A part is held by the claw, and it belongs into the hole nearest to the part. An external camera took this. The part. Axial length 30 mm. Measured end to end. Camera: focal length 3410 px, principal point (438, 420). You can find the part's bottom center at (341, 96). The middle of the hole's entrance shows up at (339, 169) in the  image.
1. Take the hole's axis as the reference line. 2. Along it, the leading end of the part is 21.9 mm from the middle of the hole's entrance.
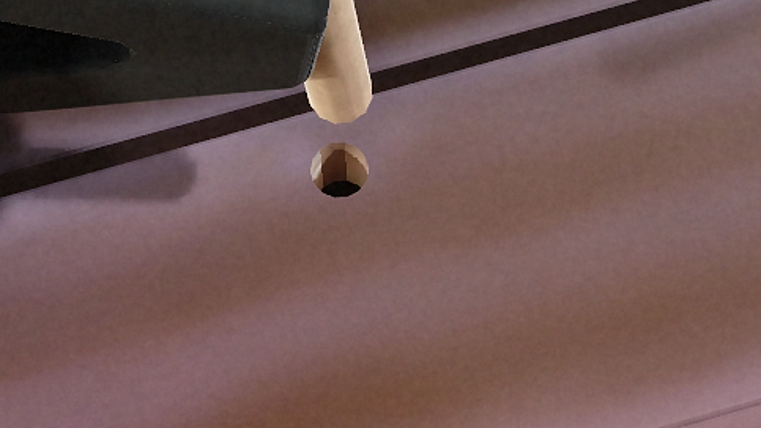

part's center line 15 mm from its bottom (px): (326, 34)
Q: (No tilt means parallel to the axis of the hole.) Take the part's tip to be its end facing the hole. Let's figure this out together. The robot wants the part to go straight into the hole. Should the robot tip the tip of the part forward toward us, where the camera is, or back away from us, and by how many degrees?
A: Back away from us, 2 degrees.
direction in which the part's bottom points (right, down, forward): [0.06, 0.25, 0.97]
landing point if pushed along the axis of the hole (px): (345, 169)
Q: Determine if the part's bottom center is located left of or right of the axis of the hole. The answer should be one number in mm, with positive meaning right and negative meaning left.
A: 0.6
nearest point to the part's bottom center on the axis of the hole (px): (334, 96)
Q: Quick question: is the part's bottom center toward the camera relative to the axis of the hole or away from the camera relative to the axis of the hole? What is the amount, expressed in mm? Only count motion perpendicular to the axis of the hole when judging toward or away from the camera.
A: 0.0 mm
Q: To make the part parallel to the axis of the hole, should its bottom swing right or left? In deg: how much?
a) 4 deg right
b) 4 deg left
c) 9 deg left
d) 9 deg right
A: b
